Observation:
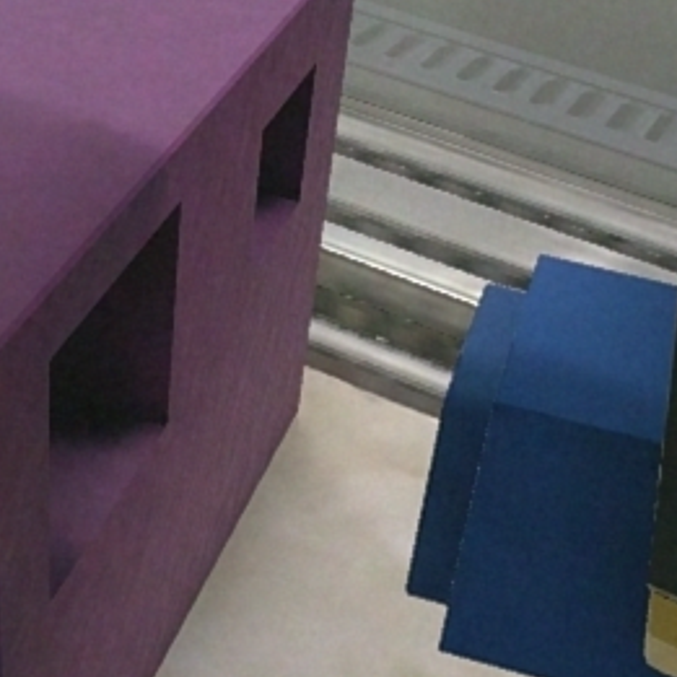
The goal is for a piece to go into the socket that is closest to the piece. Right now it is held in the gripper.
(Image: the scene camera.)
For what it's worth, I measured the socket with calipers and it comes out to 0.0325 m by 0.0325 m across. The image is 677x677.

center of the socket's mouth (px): (117, 397)
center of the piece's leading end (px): (446, 435)
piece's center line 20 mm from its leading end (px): (631, 482)
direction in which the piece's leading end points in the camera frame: [-0.96, -0.24, 0.15]
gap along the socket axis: 0.035 m
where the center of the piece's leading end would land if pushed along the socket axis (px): (143, 348)
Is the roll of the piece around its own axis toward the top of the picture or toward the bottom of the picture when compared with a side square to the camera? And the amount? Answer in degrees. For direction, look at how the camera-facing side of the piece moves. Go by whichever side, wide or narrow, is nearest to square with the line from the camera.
down, 35°
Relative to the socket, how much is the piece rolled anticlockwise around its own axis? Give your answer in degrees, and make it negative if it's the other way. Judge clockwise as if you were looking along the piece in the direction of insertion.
-4
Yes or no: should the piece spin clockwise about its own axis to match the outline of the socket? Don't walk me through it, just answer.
no
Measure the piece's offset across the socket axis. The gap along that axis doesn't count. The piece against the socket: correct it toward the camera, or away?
toward the camera
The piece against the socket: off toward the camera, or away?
away
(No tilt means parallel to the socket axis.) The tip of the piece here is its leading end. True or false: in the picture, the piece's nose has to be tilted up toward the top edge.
True
